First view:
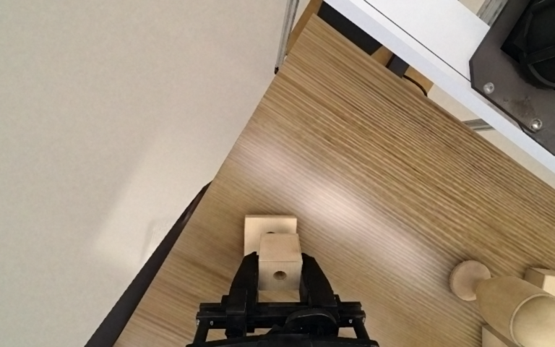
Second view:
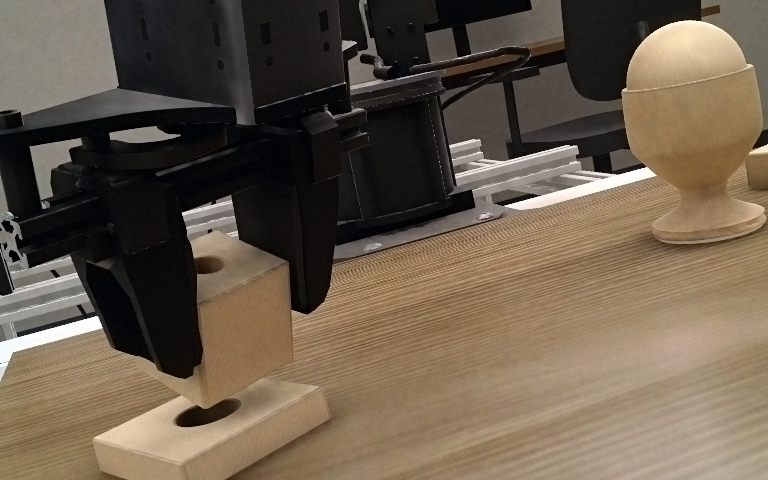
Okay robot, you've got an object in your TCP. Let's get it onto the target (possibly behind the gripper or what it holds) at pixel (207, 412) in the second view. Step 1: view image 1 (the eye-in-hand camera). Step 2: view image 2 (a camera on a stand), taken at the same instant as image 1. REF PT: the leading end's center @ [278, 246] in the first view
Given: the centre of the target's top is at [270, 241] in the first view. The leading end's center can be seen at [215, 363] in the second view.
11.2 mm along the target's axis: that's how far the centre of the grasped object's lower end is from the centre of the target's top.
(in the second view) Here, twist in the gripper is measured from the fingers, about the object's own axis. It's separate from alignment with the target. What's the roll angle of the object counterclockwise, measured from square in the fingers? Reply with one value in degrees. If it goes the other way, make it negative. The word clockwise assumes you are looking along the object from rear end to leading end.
0

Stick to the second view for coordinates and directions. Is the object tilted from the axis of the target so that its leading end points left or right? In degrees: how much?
8 degrees left

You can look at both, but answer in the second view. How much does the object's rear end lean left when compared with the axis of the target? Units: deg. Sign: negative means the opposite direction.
-8

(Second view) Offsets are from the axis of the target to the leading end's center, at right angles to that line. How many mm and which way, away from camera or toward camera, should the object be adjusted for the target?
4 mm toward the camera.

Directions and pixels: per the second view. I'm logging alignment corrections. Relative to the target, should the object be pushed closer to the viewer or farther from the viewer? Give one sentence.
It should be pushed closer to the viewer.

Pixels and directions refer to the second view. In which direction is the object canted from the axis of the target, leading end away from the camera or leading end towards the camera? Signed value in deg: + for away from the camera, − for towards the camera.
17

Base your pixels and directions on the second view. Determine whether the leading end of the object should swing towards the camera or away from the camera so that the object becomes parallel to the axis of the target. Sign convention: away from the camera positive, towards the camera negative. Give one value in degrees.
-17
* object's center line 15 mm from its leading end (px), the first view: [279, 260]
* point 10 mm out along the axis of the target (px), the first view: [270, 246]
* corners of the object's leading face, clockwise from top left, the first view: [260, 232], [298, 233], [295, 260], [260, 260]
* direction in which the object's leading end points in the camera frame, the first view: [-0.02, -0.42, 0.91]
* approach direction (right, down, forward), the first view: [-0.08, -0.10, 0.99]
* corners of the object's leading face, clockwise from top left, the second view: [134, 367], [224, 322], [296, 359], [205, 411]
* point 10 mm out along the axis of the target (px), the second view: [197, 376]
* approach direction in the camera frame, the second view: [0.21, 0.96, 0.19]
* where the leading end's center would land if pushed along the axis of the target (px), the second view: [226, 402]
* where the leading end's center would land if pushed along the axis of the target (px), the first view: [277, 241]

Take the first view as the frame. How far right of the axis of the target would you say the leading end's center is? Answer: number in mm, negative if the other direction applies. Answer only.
6

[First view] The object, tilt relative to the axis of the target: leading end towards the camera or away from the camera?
towards

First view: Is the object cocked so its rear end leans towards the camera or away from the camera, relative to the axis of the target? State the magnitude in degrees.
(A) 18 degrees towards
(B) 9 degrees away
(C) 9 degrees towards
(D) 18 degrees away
D
